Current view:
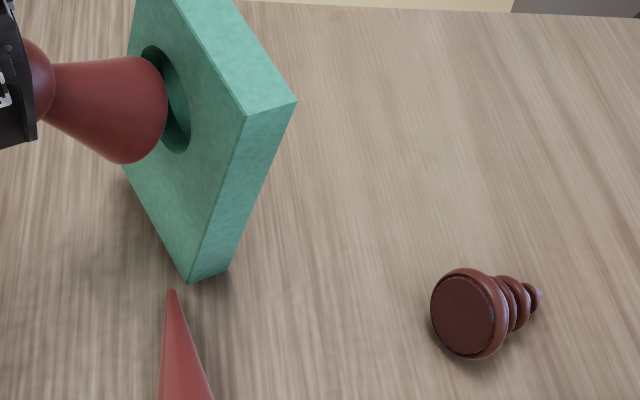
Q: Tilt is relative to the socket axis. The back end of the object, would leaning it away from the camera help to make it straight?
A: Yes
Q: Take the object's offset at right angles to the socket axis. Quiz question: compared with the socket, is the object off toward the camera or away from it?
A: Away from it
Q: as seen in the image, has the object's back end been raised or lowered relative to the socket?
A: it's been raised.
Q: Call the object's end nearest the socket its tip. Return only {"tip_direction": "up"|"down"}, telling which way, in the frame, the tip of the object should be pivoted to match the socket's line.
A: {"tip_direction": "up"}
